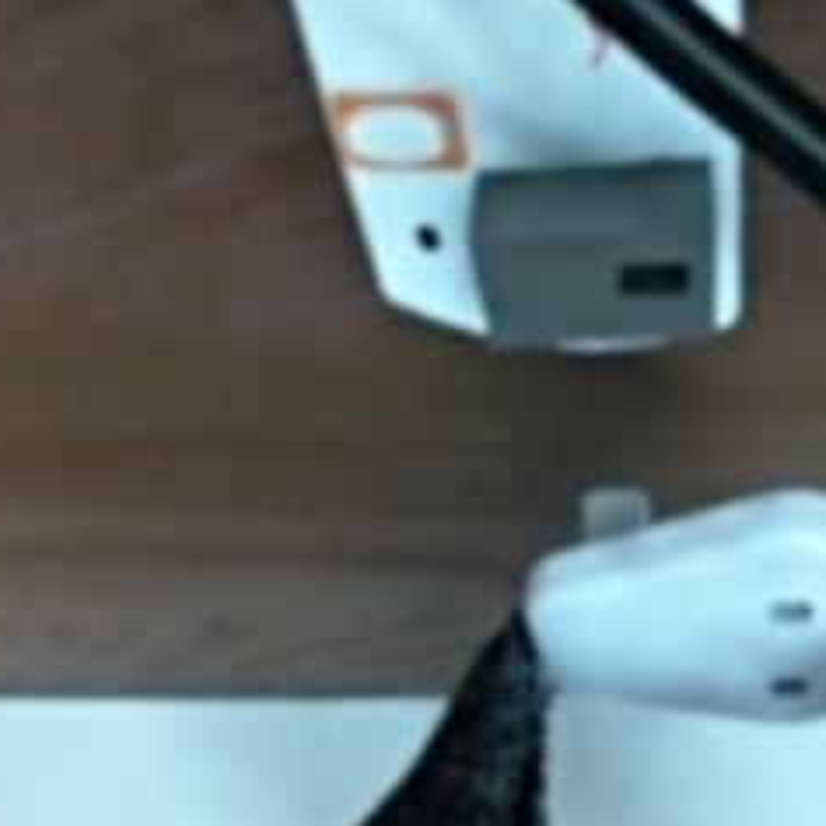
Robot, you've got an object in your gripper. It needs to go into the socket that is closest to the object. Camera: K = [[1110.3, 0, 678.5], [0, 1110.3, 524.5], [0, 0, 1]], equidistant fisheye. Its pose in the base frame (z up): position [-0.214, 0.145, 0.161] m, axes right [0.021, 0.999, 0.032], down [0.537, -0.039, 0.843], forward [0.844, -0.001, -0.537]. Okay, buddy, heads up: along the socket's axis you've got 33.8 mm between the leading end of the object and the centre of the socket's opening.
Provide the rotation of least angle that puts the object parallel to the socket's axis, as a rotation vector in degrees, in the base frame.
[-2, 3, 0]
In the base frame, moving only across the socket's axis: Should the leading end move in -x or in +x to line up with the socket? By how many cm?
0.7 cm -x
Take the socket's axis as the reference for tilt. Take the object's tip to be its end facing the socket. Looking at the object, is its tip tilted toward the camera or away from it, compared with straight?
away
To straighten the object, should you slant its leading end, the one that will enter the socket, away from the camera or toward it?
toward
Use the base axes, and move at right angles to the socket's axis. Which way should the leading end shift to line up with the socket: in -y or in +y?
+y
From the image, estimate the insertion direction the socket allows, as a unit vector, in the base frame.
[0.00, 0.00, -1.00]
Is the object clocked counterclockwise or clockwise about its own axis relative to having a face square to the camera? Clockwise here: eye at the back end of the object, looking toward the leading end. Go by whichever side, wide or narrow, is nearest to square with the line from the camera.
Counterclockwise
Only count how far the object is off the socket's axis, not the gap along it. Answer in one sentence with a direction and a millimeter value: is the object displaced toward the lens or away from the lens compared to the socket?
It is displaced 7 mm away from the lens.
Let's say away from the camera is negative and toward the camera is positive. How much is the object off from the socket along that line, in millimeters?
-7 mm
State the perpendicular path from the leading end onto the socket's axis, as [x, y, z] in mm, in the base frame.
[-7.0, 5.8, 0.0]
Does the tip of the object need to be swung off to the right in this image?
No.
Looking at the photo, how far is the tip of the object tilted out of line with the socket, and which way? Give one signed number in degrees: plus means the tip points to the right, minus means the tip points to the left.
2°
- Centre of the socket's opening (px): [653, 279]
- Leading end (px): [617, 493]
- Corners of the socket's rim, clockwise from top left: [615, 265], [689, 262], [689, 294], [618, 297]
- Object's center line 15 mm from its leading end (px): [613, 587]
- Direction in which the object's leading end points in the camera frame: [0.00, -0.82, 0.58]
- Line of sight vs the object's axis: 53°
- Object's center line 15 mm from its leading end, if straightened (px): [617, 590]
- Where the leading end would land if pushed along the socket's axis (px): [617, 313]
